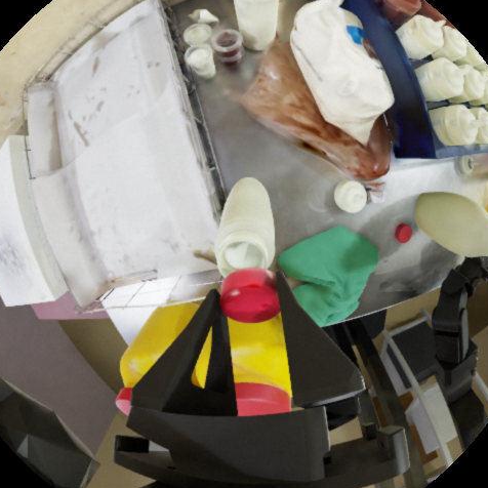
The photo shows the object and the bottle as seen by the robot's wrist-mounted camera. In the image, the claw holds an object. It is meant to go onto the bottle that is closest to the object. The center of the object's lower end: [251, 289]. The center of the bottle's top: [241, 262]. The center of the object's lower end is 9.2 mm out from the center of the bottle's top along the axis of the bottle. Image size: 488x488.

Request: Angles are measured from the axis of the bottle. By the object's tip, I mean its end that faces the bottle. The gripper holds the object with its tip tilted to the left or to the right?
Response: The tip is tilted to the left.
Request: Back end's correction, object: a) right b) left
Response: b
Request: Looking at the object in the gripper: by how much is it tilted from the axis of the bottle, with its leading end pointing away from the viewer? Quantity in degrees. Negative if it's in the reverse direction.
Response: -16
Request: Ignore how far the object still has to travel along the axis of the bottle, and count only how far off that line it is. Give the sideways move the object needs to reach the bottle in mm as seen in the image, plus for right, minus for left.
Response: -8.6 mm
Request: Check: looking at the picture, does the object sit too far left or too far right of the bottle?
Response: Too far right
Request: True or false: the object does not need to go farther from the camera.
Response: True
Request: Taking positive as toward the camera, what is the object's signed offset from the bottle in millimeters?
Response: -13.5 mm
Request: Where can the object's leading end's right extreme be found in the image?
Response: [281, 290]
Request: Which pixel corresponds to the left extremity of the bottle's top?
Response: [216, 259]
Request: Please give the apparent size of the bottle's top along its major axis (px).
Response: 51 px
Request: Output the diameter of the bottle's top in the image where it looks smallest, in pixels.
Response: 46 px
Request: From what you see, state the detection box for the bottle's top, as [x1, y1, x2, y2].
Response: [216, 238, 267, 284]
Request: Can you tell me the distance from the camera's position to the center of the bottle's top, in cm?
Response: 13.5 cm
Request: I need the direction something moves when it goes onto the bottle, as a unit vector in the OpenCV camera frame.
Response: [0.10, -0.34, 0.94]
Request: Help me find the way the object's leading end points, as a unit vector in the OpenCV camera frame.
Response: [0.02, -0.59, 0.81]
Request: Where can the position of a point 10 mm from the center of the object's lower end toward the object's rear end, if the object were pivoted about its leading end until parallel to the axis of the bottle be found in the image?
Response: [251, 298]
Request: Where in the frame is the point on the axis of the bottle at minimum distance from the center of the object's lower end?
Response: [240, 268]
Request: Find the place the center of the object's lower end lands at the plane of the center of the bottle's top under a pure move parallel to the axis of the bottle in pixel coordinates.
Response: [252, 282]
